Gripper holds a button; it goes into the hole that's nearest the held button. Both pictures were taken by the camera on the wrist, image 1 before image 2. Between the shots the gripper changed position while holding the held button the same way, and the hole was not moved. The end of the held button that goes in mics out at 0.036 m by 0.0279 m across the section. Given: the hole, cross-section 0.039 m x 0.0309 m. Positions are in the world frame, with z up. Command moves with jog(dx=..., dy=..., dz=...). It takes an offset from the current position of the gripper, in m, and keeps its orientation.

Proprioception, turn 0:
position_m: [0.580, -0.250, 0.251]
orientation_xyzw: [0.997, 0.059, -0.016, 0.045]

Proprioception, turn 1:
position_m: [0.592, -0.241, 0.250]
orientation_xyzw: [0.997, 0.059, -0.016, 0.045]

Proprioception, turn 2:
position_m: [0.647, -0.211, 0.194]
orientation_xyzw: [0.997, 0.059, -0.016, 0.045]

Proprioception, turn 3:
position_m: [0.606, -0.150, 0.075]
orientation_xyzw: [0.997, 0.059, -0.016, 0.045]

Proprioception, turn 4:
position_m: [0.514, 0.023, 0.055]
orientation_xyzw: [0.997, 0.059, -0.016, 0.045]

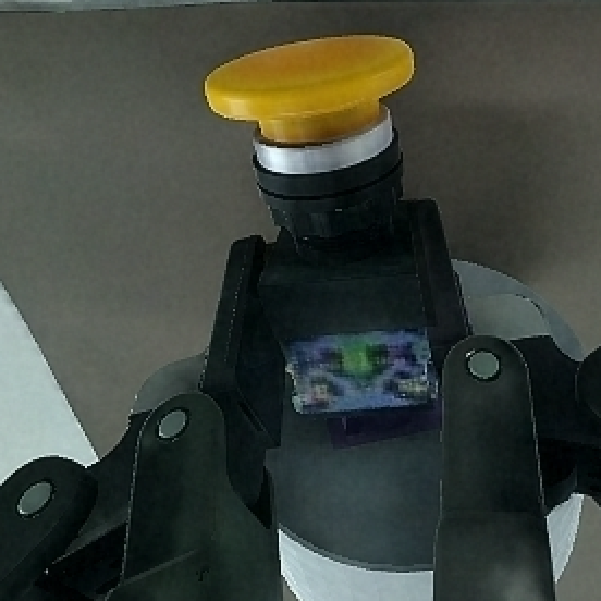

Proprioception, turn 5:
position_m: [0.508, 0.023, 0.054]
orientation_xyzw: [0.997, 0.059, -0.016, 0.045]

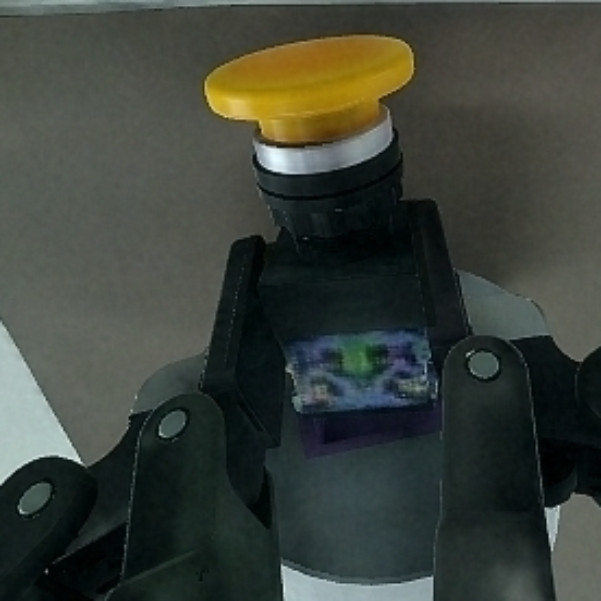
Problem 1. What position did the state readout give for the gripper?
[0.508, 0.023, 0.054]

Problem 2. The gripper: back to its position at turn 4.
jog(dx=0.006, dy=0.000, dz=0.001)

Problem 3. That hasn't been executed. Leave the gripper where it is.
jog(dx=0.000, dy=0.000, dz=0.000)
